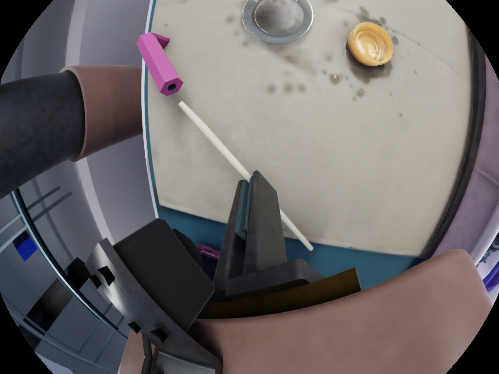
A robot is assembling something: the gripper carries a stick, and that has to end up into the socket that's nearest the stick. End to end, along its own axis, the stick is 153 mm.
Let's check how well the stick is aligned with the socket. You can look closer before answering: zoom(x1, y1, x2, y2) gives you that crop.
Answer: zoom(130, 50, 230, 150)
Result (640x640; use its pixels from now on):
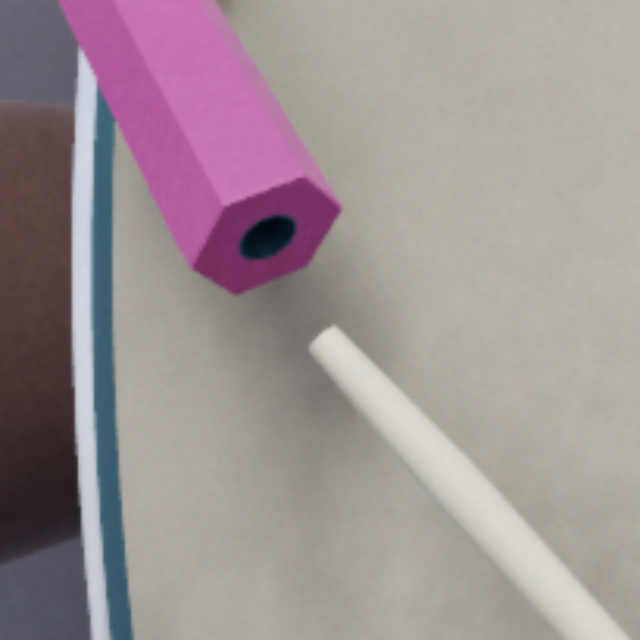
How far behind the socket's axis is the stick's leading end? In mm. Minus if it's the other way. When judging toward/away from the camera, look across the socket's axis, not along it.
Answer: -1.6
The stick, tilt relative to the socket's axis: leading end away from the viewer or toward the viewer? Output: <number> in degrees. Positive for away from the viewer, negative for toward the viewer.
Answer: -23
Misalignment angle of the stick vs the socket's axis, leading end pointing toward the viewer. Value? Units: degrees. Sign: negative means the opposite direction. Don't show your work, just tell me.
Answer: +23
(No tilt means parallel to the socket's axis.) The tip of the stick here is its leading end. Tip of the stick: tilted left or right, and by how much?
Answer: Left by 12°
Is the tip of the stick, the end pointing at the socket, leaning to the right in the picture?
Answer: No
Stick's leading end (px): [319, 334]
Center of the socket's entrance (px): [267, 237]
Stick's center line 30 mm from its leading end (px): [536, 573]
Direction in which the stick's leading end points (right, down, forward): [-0.62, -0.68, -0.40]
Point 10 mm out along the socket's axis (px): [307, 307]
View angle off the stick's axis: 80 degrees
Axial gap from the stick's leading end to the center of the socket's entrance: 14.5 mm
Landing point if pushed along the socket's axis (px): [259, 230]
